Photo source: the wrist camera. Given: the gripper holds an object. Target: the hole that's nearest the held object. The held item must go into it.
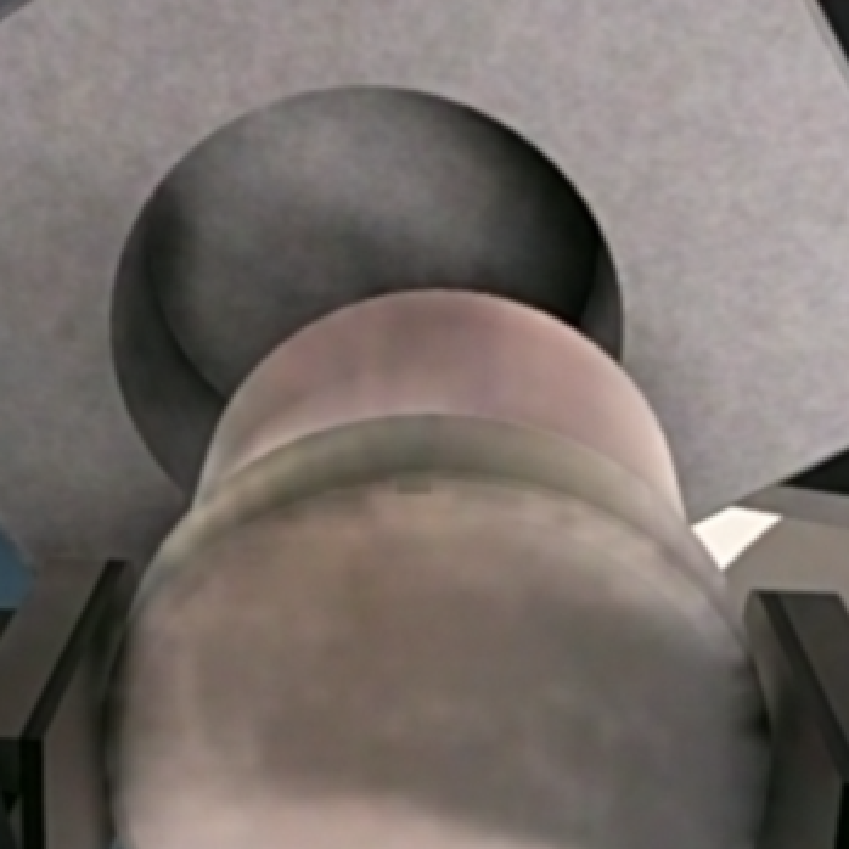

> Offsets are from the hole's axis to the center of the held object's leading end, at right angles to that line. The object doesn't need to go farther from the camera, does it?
No, it doesn't.
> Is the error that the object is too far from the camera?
Yes
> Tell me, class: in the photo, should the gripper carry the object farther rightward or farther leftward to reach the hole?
It should carry it farther leftward.
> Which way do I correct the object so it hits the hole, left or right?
left
